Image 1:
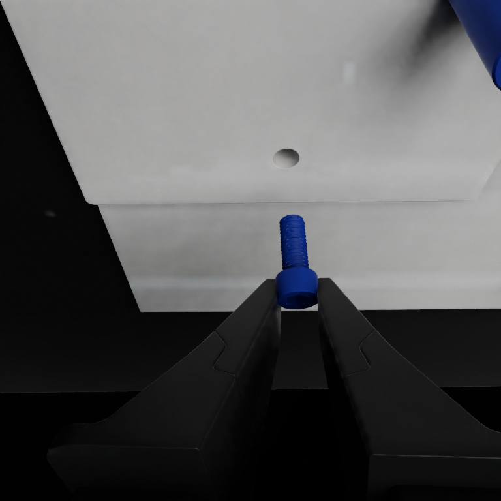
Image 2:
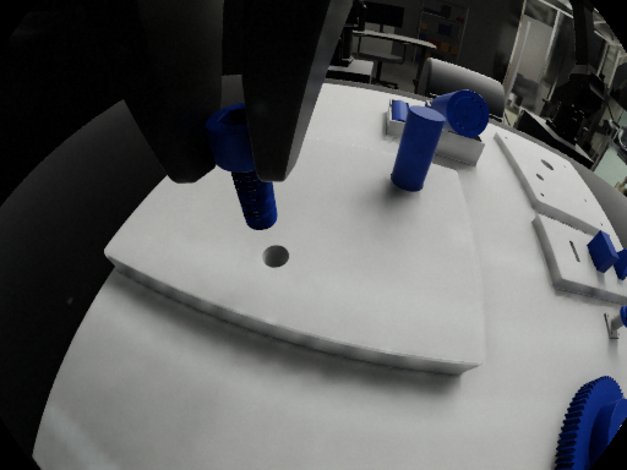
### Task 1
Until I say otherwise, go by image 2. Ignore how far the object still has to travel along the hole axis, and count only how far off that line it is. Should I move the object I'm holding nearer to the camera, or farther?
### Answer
I should move it farther.
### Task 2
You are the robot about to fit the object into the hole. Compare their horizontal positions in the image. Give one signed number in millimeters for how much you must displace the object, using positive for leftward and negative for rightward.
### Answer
-1.9 mm
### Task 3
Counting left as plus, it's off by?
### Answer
1.9 mm
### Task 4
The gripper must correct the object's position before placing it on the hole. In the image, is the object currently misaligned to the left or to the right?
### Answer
To the left
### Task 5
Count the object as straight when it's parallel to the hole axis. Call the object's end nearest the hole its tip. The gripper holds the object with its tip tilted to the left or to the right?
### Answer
The tip is tilted to the right.
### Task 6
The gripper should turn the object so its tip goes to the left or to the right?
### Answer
So the tip goes to the left.
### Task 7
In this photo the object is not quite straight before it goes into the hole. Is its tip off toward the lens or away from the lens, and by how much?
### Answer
Away from the lens, 4°
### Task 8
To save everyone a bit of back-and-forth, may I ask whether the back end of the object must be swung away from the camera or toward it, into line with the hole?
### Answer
Away
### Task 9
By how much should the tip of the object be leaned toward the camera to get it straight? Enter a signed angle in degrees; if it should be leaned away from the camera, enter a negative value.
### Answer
4°
